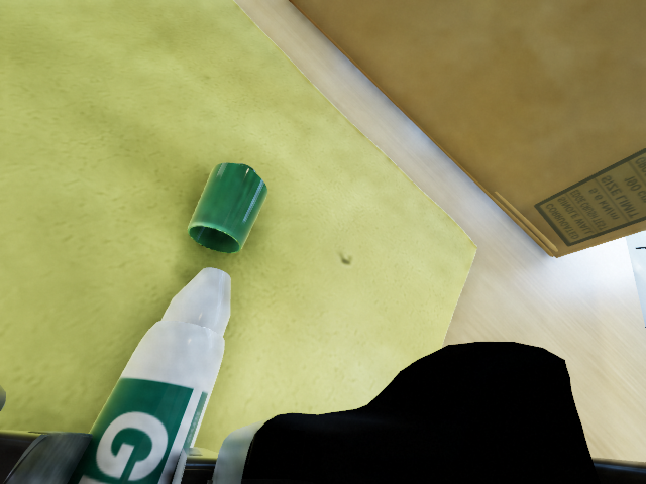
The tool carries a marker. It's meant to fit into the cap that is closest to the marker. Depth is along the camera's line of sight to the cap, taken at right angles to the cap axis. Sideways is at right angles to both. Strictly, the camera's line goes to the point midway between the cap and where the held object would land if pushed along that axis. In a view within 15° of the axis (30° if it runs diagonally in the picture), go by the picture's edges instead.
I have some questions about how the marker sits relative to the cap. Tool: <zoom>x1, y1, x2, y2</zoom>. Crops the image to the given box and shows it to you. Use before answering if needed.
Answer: <zoom>70, 194, 360, 484</zoom>
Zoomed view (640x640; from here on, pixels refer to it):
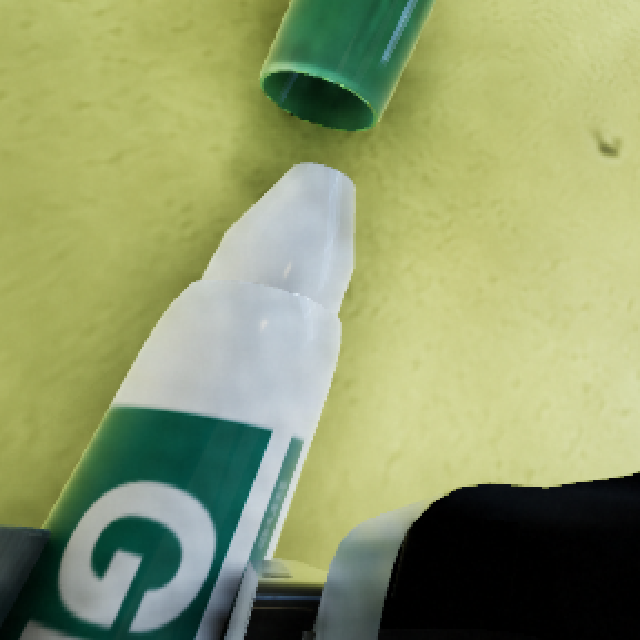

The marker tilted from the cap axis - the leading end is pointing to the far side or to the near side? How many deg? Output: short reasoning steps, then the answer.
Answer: If it were straight, the marker would be seen about 73° from end-on
It's seen about 63° from end-on
Its rear end leans 73 - 63 = 10° to the near side, so its leading end points to the far side
Answer: Far side, 10°

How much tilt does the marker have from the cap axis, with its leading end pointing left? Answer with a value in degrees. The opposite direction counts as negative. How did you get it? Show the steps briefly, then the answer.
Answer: Leading end at (323, 180)
30 mm back along its center line: (202, 455)
If it were straight, that would be at (209, 456)
The difference has a component of 8.1 px left
At about 11.35 px/mm, that's 8.1 / 11.35 = 0.7 mm
Its rear end leans asin(0.7 / 30) = 1° that way, so its leading end points right
Answer: -1
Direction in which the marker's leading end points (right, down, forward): [0.10, -0.76, 0.64]

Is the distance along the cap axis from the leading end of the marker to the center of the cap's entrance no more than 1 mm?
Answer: No
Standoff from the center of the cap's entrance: 10.0 mm
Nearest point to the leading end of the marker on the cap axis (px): (289, 170)
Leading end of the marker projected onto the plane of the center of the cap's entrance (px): (350, 113)
